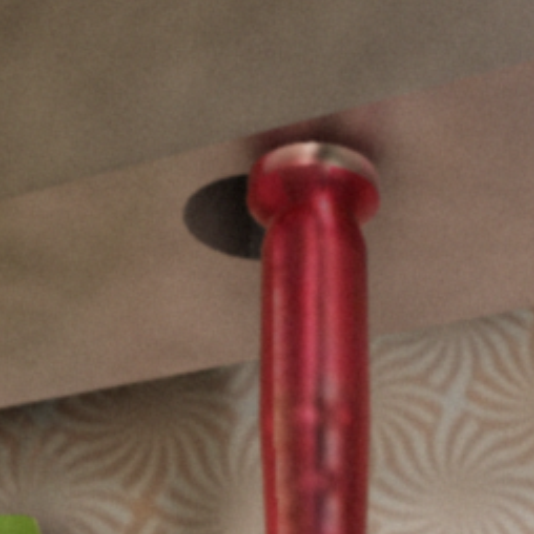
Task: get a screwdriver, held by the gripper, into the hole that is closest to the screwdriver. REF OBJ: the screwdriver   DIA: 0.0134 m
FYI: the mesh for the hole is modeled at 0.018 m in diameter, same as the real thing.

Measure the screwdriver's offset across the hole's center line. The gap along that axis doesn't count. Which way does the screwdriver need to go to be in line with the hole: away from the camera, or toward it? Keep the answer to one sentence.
It needs to go away from the camera.
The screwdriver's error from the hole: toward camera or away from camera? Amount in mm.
Toward camera, 10.2 mm.
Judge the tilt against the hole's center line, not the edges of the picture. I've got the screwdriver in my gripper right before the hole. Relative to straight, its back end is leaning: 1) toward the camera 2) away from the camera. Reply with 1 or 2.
1
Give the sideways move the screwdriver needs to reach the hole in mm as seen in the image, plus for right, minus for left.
-5.1 mm
